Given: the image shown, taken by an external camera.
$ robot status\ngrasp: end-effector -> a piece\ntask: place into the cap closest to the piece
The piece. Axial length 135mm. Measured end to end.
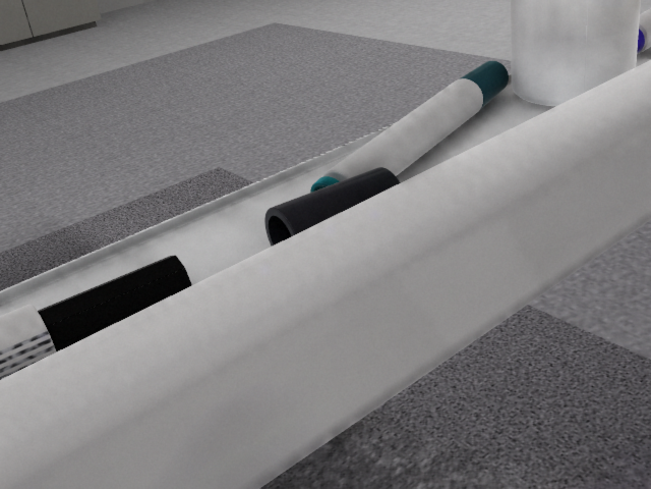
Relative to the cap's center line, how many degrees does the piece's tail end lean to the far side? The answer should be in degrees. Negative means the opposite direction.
-1
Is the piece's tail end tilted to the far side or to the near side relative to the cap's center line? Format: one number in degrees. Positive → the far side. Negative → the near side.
-1
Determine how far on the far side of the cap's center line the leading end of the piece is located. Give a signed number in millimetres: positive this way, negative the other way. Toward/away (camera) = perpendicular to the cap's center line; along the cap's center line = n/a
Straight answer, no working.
-1.0
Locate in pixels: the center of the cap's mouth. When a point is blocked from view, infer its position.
[282, 239]
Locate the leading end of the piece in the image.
[181, 277]
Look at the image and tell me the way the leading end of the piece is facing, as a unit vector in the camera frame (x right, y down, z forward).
[0.81, -0.37, 0.46]
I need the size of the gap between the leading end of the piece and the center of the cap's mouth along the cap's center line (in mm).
32.8
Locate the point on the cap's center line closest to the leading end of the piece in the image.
[182, 282]
